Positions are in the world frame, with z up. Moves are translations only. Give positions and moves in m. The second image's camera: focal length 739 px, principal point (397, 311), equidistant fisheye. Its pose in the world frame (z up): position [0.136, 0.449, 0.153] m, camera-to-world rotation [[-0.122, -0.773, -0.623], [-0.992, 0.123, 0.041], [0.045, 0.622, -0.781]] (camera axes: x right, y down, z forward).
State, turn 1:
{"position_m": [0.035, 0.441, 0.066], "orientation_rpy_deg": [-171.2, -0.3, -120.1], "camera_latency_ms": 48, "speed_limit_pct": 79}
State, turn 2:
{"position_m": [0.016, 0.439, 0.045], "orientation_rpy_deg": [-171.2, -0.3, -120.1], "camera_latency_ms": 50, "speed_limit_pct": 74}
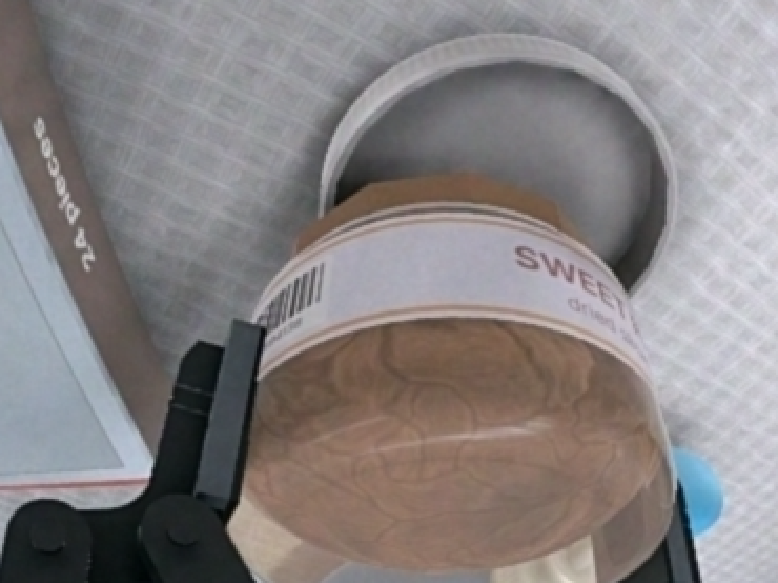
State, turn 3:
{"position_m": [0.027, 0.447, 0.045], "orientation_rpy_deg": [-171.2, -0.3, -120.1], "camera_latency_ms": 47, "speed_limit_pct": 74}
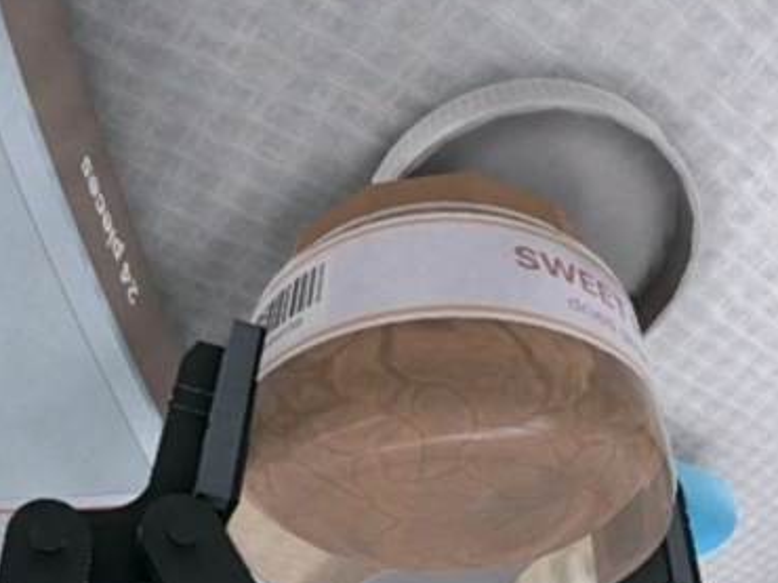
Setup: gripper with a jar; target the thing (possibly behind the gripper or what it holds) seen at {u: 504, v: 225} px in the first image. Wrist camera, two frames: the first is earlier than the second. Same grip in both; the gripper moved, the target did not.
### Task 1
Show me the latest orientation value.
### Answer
[-171.2, -0.3, -120.1]
